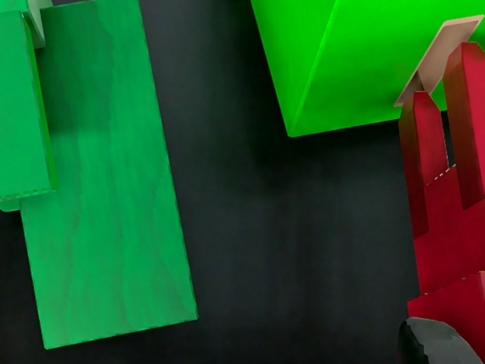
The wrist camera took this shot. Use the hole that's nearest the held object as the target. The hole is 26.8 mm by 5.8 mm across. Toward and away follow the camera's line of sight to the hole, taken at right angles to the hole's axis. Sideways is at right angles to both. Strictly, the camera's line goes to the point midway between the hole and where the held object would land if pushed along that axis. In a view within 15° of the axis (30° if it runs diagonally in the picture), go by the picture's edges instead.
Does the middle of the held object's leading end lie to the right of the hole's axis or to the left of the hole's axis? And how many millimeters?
0 mm
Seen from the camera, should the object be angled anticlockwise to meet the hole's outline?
Yes
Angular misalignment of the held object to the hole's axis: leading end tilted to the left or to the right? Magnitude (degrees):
9.9° right
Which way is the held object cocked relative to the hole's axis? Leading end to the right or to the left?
Right
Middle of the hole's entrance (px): (434, 65)
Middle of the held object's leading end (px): (437, 73)
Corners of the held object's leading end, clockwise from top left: (460, 39), (482, 39), (418, 102), (400, 102)
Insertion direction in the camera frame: [-0.18, -0.90, 0.39]
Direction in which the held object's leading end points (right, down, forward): [-0.02, -0.94, 0.34]
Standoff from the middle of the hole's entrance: 2 mm
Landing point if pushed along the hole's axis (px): (434, 65)
